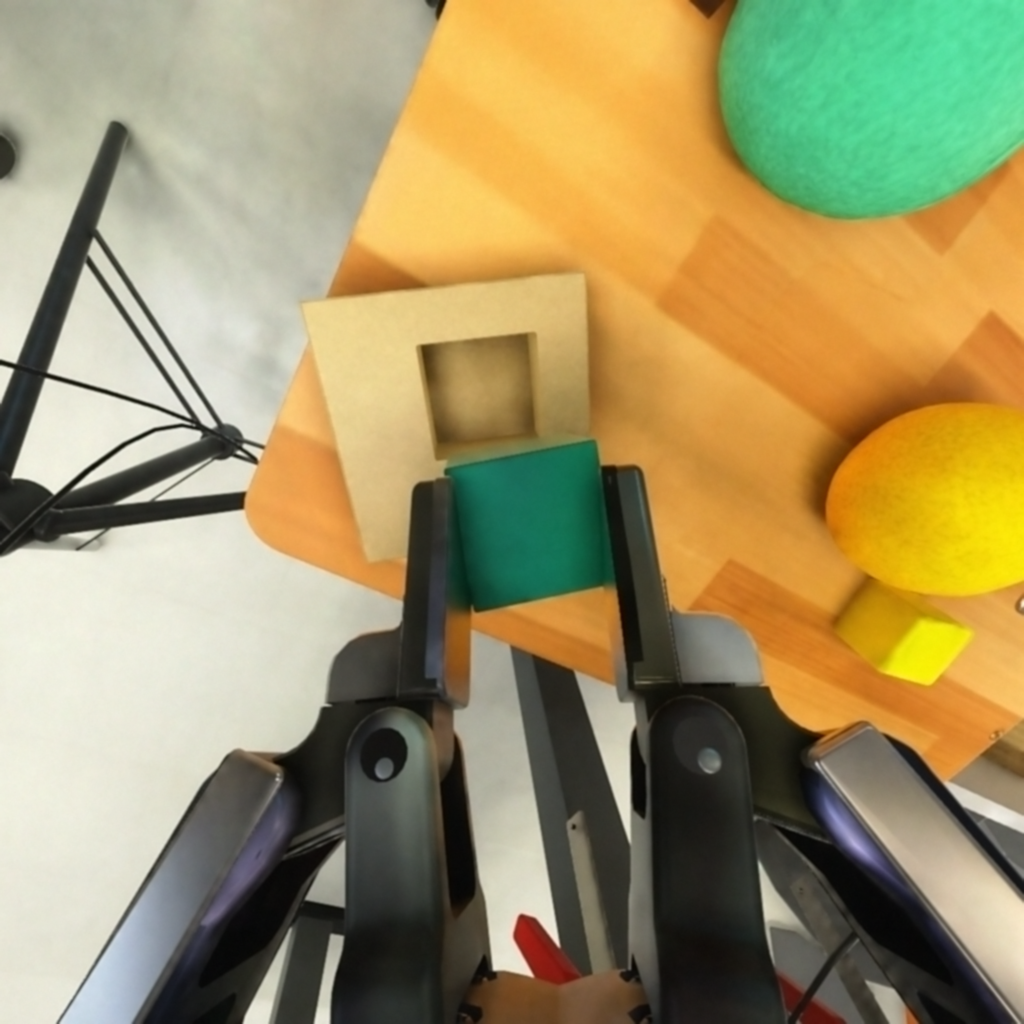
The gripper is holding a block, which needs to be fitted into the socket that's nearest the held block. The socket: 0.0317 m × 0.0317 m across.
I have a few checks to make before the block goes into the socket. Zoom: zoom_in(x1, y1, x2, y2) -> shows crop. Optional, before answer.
zoom_in(300, 260, 750, 710)
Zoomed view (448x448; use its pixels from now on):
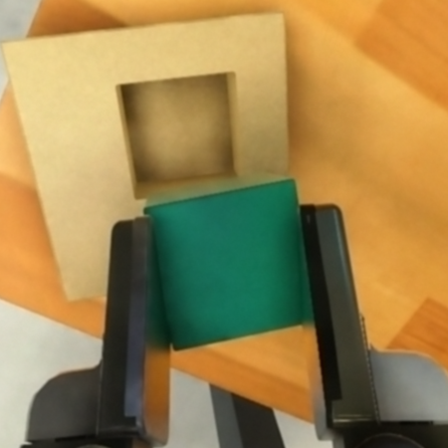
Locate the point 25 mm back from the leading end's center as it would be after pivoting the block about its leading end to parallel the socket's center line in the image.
[232, 288]
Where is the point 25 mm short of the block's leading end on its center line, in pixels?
[230, 263]
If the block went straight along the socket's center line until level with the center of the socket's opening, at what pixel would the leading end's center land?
[207, 209]
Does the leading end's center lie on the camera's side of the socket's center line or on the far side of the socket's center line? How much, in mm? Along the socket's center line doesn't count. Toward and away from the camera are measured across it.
far side, 22 mm
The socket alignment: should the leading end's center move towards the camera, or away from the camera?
towards
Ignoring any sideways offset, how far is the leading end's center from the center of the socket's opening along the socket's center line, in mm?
Can't tell exactly from nearly end-on: probably 15 to 30 mm. A look from the side would settle it.
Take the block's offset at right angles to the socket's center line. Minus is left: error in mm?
1 mm
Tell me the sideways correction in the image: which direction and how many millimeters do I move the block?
Left, 1 mm
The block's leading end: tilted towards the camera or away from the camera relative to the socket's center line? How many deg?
away, 12°
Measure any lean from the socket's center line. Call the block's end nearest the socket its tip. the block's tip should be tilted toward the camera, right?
yes
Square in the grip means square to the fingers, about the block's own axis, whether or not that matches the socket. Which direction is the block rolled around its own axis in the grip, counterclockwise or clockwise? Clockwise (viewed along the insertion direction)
counterclockwise
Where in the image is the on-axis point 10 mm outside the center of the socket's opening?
[185, 146]
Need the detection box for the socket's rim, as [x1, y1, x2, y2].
[114, 70, 243, 200]
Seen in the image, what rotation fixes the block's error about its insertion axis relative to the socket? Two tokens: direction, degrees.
clockwise 4
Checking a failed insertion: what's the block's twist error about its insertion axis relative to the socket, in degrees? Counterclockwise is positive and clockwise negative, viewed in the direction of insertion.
4°
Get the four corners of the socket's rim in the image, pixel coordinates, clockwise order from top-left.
[114, 84], [235, 70], [243, 186], [134, 200]
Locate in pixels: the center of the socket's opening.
[182, 138]
